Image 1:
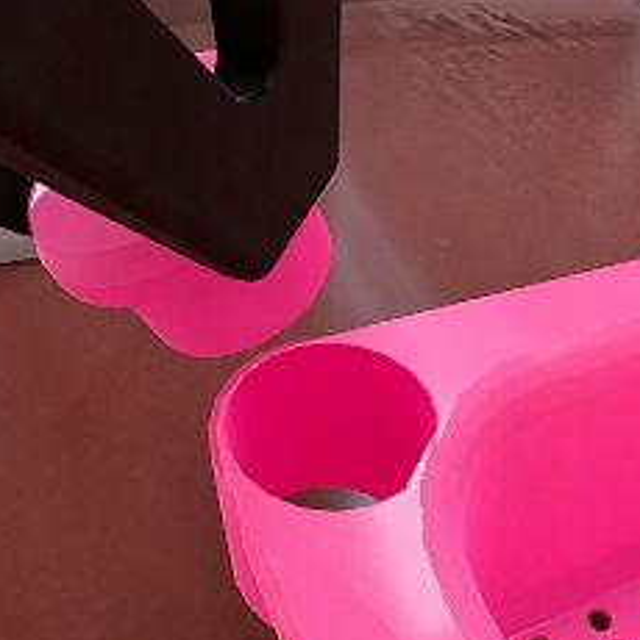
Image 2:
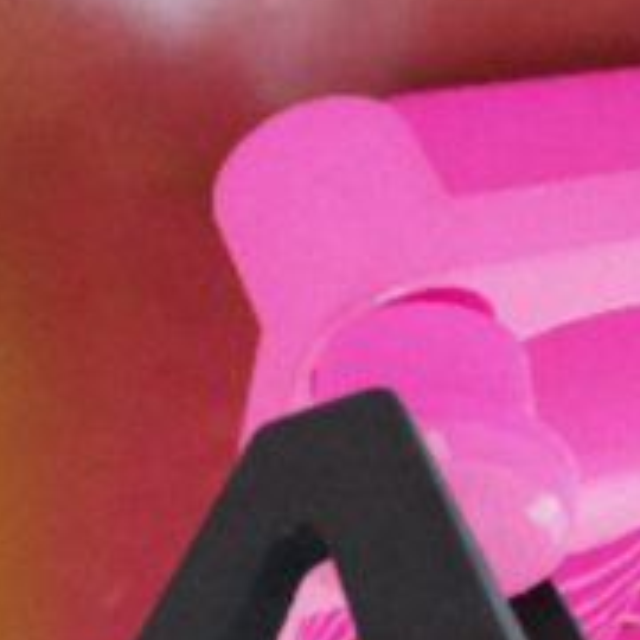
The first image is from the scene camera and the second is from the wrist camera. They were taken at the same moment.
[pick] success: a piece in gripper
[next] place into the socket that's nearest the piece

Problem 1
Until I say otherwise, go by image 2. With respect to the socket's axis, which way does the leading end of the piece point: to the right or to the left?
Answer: right

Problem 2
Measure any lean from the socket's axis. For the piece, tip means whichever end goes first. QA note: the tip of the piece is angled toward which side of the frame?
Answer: Right

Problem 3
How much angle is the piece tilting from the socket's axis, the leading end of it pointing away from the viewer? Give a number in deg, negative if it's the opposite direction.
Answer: 10

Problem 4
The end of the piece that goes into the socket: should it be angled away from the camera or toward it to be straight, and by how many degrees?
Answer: Toward the camera, 10°

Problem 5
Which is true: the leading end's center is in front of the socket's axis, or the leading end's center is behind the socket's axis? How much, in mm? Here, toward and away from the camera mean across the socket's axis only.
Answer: 15 mm in front

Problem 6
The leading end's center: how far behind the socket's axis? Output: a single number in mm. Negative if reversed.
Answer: -15
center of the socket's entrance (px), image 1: (332, 420)
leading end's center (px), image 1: (236, 272)
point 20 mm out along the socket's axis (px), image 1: (337, 283)
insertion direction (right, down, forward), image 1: [-0.06, 0.68, 0.73]
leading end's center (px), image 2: (422, 371)
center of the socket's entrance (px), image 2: (404, 356)
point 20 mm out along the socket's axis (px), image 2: (474, 495)
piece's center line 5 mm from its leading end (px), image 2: (423, 410)
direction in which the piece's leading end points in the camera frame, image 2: [0.01, -0.70, 0.71]
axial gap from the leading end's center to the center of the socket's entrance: 12 mm
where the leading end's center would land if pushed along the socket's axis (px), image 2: (378, 286)
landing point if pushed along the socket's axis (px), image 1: (243, 349)

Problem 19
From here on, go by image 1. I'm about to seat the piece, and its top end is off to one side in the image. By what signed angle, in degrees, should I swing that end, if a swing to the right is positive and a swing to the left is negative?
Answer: 21°
